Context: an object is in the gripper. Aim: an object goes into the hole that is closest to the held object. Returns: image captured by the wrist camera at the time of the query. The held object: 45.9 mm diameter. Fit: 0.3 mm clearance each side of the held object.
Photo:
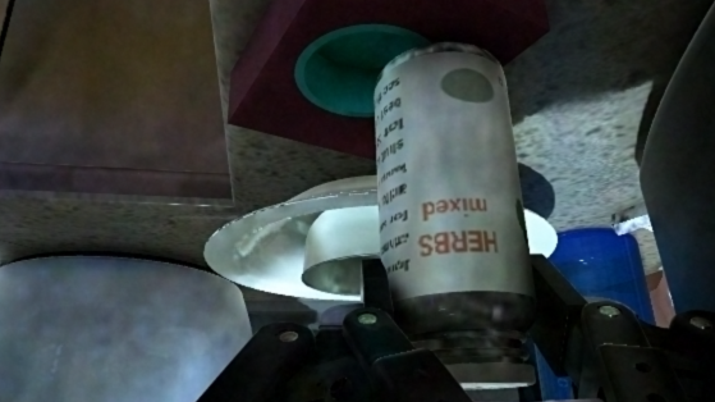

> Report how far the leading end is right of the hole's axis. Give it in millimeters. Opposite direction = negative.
24.3

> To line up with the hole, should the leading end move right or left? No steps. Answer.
Left

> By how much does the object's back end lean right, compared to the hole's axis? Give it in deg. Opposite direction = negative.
0

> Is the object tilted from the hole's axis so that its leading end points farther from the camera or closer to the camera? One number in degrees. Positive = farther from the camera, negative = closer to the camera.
-1

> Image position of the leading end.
(437, 79)

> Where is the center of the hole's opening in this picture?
(369, 76)

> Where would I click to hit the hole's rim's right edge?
(434, 70)

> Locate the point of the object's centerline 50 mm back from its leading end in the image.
(449, 209)

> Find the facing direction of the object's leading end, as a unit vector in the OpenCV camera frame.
[-0.02, -0.94, 0.34]

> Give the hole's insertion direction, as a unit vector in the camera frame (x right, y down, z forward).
[-0.03, -0.94, 0.35]

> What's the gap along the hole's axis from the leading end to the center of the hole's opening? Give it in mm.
2.1 mm

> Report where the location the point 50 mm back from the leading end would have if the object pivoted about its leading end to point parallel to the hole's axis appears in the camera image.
(449, 208)

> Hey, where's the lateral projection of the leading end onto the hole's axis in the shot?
(369, 81)

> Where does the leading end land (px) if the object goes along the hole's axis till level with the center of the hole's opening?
(437, 74)

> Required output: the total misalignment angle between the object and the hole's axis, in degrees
1 degree
